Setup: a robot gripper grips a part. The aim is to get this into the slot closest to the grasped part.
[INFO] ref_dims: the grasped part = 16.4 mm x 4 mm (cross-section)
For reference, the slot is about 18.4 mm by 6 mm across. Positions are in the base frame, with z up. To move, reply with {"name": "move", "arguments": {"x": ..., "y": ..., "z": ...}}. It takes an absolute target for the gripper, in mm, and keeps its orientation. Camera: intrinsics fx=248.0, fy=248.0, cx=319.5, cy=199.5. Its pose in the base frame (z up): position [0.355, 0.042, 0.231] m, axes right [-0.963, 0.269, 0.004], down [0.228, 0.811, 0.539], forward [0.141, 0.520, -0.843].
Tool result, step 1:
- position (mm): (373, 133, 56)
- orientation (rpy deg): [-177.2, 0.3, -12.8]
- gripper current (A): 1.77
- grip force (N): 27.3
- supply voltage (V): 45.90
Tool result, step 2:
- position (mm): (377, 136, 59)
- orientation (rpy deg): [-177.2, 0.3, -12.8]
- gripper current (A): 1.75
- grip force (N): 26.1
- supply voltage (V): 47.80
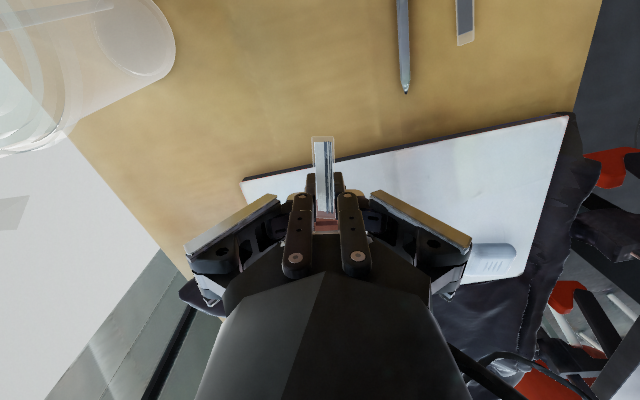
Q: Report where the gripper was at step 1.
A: (373, 133, 56)

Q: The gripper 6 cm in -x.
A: {"name": "move", "arguments": {"x": 317, "y": 136, "z": 59}}

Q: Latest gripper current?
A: 1.75 A
